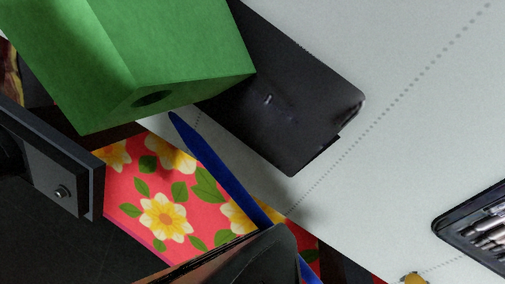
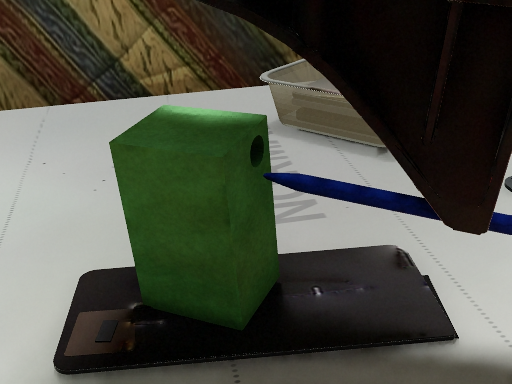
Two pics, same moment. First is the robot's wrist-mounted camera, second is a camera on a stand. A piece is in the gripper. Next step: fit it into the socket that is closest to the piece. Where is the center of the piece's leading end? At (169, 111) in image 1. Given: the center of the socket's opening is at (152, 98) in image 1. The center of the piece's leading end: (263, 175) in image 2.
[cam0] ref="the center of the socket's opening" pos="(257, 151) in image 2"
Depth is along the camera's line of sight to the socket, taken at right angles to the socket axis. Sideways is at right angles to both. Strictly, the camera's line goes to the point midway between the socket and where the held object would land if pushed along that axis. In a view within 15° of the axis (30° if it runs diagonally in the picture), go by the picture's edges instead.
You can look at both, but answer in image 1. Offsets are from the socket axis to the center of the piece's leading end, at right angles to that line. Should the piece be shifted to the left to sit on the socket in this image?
Yes
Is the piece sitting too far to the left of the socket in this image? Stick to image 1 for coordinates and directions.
No
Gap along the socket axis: 4.0 mm
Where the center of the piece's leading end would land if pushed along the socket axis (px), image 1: (162, 100)
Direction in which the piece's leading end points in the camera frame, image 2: [-0.95, -0.20, 0.24]
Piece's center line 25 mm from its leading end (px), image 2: (333, 189)
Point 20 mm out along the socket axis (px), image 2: (310, 158)
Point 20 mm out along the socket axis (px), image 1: (188, 158)
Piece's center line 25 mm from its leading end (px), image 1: (215, 166)
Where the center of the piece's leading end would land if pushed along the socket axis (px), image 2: (253, 173)
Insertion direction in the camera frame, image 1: [-0.42, -0.88, -0.23]
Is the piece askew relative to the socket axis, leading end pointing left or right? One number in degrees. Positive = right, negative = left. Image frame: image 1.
-10
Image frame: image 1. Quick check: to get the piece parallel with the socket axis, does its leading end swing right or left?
Right
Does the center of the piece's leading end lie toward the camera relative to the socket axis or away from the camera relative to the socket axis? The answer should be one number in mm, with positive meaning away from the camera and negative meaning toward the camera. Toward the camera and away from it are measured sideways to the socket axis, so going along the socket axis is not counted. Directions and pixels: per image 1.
7.7
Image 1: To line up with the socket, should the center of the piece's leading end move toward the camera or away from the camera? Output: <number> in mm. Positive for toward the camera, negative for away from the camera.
7.7
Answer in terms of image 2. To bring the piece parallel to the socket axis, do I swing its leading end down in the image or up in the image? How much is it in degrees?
3 deg down
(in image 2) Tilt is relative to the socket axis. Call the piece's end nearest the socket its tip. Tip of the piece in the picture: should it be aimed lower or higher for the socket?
lower
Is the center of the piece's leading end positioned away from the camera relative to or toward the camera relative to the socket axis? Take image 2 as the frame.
Toward
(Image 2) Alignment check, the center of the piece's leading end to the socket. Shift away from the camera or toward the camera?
Away
